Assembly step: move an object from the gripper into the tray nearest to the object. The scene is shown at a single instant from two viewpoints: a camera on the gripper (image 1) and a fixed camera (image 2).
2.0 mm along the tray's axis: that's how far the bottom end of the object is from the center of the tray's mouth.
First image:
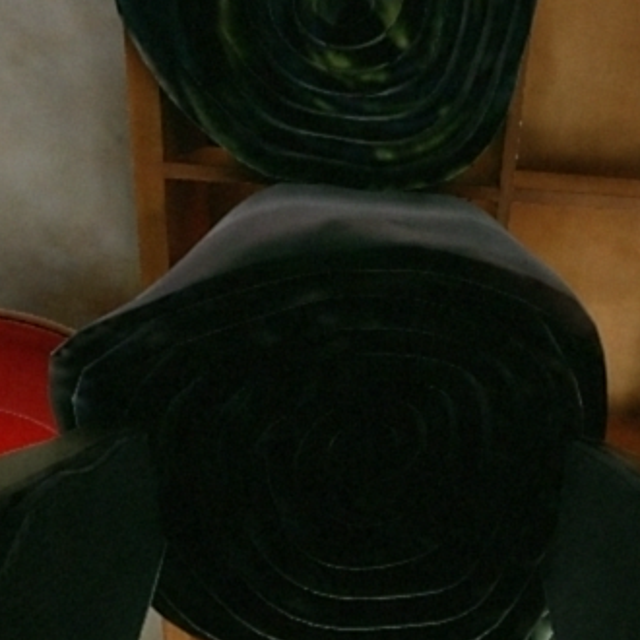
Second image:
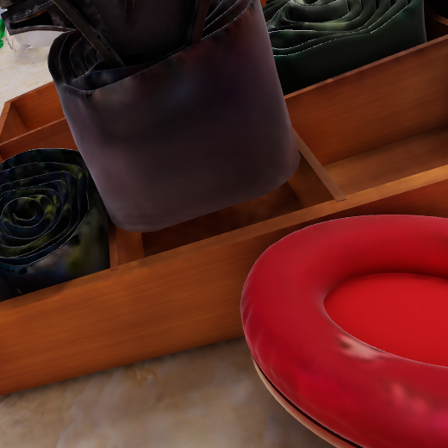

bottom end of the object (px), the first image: (362, 343)
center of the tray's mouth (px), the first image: (331, 344)
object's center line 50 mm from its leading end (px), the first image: (360, 431)
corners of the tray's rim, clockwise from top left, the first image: (163, 175), (501, 200), (468, 481), (179, 473)
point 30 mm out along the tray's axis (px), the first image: (324, 391)
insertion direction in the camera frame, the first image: [-0.08, -0.35, 0.93]
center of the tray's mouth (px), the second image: (199, 178)
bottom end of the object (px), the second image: (192, 166)
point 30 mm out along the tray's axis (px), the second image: (178, 121)
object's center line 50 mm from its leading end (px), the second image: (153, 69)
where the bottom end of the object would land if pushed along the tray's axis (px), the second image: (193, 169)
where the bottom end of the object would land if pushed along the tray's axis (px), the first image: (362, 341)
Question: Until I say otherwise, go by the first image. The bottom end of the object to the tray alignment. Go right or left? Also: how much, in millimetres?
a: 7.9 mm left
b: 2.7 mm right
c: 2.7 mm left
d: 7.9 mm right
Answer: a
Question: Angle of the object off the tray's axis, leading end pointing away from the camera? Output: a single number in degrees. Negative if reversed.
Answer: 0.9
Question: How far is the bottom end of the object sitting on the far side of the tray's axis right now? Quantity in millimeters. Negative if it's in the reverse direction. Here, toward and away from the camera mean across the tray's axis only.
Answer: -1.8
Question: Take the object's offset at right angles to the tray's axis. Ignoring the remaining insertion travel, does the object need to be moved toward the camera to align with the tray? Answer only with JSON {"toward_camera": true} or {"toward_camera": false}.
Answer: {"toward_camera": false}
